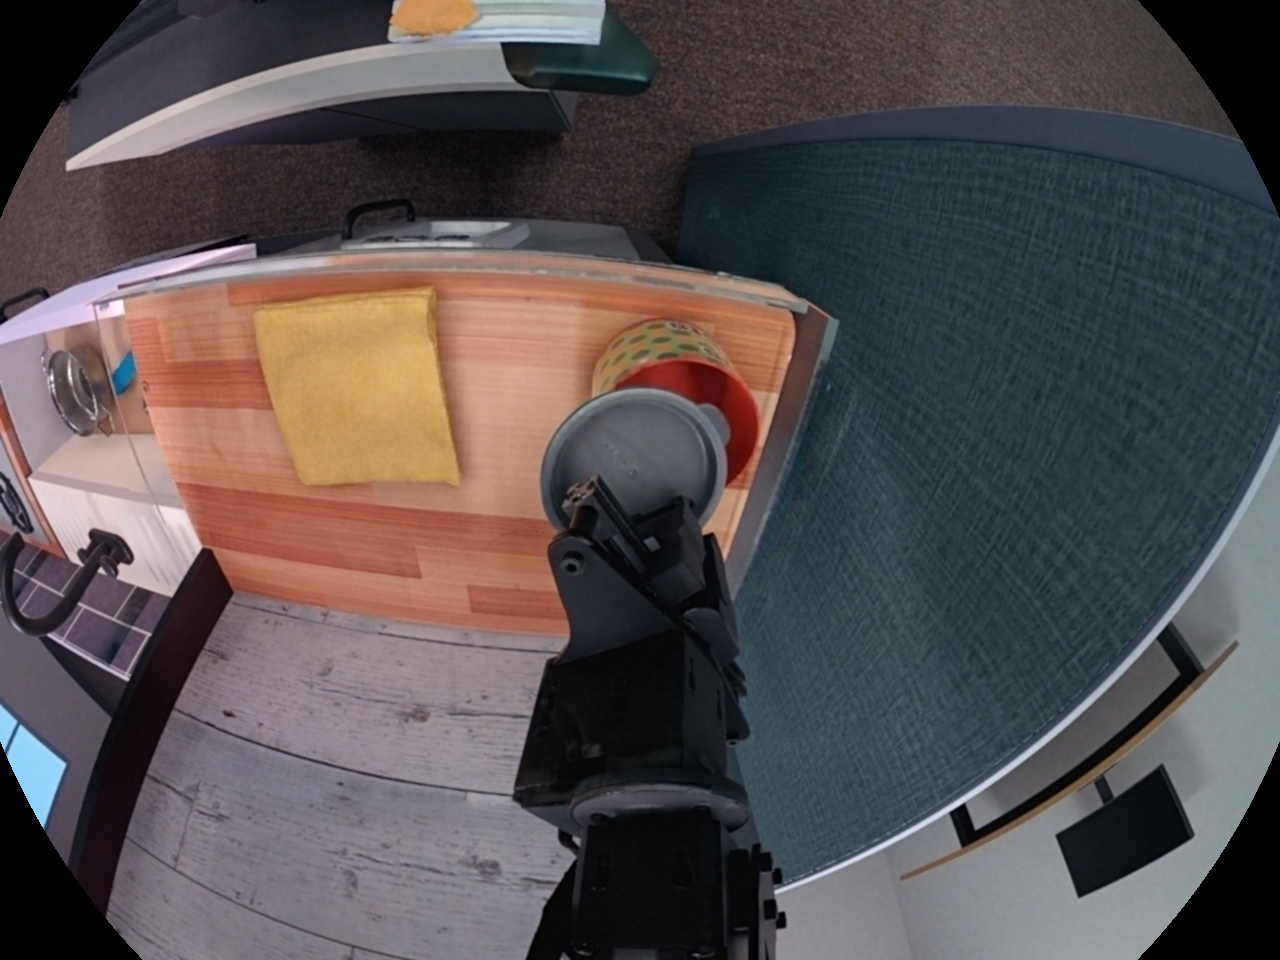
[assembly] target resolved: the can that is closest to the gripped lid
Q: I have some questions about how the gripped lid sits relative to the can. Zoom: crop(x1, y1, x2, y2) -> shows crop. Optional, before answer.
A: crop(390, 240, 840, 690)
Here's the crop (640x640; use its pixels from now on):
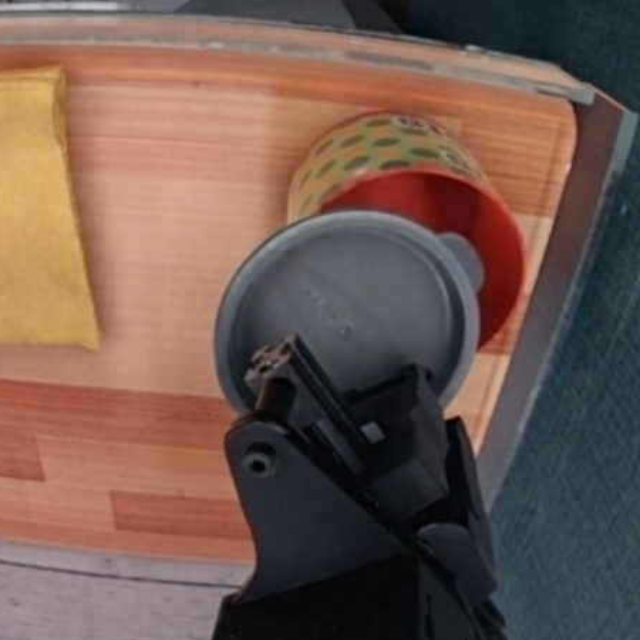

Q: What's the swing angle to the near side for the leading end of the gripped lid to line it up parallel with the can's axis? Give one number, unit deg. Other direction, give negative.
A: 9

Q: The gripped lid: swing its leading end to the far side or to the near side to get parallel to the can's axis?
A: near side

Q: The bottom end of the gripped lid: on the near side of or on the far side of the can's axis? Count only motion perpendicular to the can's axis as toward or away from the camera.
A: far side

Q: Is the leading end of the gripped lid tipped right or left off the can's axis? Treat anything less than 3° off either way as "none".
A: left

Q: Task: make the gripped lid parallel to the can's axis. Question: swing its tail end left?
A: yes

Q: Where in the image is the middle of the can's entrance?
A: [409, 282]

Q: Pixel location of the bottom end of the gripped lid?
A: [345, 334]

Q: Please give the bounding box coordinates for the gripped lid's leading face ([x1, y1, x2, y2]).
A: [233, 224, 451, 430]

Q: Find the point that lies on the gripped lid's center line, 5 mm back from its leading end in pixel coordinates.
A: [350, 342]

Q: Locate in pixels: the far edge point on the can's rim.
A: [423, 374]

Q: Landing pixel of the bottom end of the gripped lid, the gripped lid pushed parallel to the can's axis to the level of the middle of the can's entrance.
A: [342, 307]

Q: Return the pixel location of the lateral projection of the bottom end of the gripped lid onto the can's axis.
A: [416, 308]

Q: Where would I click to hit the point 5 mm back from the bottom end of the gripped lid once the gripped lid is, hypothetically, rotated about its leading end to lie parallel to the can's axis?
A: [347, 345]

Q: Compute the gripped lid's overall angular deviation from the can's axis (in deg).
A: 14°
